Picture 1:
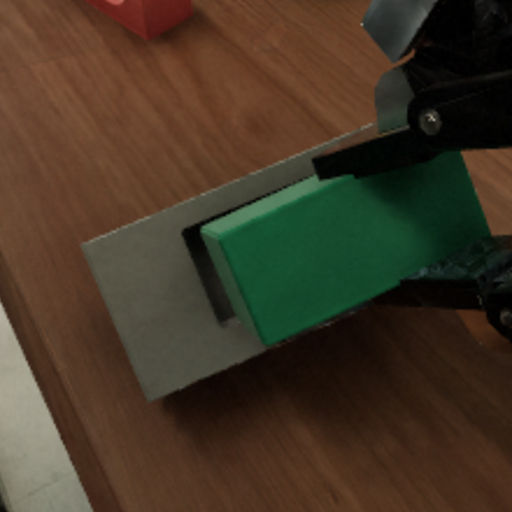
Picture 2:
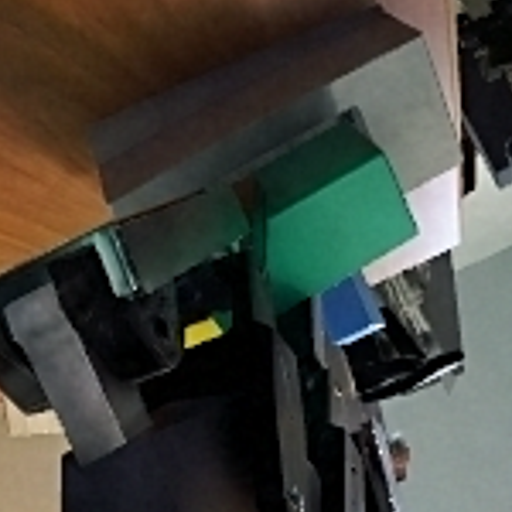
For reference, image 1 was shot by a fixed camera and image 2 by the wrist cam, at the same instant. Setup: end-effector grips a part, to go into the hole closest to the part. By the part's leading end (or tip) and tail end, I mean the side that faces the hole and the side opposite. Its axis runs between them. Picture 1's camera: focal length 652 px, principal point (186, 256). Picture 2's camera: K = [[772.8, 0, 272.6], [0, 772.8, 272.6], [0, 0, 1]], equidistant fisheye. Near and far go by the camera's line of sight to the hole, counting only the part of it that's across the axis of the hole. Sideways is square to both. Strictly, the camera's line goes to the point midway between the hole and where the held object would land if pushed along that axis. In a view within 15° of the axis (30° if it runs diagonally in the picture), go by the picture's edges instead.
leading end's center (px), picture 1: (318, 230)
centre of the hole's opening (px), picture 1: (302, 237)
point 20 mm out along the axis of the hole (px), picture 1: (324, 238)
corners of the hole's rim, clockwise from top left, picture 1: (179, 230), (382, 145), (421, 244), (221, 330)
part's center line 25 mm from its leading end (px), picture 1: (352, 236)
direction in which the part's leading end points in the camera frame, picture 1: [-0.12, -0.10, 0.99]
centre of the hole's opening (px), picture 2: (284, 194)
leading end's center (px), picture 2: (277, 207)
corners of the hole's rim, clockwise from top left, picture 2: (169, 206), (357, 104), (389, 183), (215, 280)
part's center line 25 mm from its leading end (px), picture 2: (301, 245)
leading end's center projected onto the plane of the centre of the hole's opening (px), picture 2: (273, 202)
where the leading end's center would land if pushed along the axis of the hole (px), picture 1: (314, 230)

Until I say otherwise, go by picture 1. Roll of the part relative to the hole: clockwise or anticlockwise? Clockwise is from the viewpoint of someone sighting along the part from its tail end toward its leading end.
anticlockwise

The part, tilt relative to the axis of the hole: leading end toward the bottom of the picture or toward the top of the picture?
up

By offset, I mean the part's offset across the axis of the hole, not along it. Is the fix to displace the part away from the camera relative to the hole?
No

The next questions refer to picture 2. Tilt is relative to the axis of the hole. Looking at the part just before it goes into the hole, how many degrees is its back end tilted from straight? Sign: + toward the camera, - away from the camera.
+4°
